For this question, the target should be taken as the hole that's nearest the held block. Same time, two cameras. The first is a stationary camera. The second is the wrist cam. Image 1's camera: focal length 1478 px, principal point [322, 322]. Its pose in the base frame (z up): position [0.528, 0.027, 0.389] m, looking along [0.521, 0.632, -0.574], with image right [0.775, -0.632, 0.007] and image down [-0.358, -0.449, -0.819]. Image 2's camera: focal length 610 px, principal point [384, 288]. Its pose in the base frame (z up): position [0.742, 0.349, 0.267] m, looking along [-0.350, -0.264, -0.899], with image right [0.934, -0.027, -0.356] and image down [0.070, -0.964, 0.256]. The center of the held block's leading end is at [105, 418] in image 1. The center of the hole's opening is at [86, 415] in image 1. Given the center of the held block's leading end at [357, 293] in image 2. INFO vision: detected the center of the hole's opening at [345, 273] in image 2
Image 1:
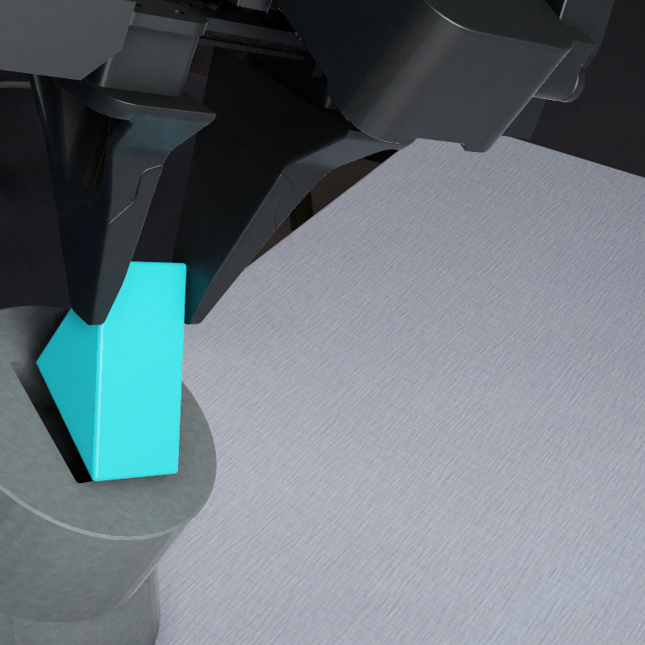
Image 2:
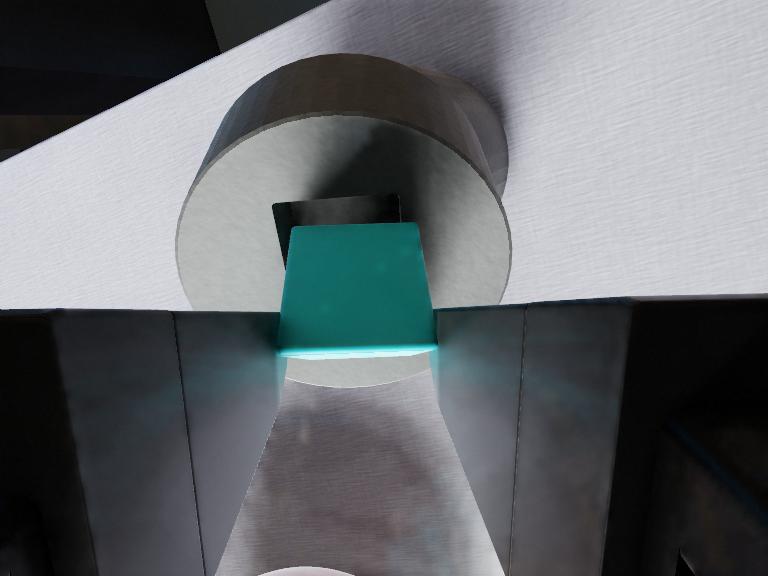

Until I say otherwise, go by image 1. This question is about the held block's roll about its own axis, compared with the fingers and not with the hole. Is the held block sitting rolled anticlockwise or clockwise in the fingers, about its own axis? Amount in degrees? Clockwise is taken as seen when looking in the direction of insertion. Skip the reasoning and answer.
anticlockwise, 1°
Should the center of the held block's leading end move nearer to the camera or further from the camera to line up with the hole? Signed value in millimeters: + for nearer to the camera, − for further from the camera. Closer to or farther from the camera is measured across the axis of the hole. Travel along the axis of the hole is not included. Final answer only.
-0.3
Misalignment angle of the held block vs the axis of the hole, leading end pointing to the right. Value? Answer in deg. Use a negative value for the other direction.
-1
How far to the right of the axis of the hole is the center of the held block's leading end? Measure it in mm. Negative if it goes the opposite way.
4.8
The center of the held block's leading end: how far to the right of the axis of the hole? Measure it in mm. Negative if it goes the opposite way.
4.8
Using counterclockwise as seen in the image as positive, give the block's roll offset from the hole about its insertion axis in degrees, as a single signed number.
-4
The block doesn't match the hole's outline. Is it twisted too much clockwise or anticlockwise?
clockwise
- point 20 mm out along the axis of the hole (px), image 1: [117, 368]
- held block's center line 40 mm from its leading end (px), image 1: [175, 323]
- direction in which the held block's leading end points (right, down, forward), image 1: [-0.53, 0.65, 0.54]
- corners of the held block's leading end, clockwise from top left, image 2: [291, 224], [417, 220], [413, 351], [306, 355]
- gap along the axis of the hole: 3.2 mm
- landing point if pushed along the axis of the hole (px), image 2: [357, 285]
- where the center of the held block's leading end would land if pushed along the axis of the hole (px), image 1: [100, 425]
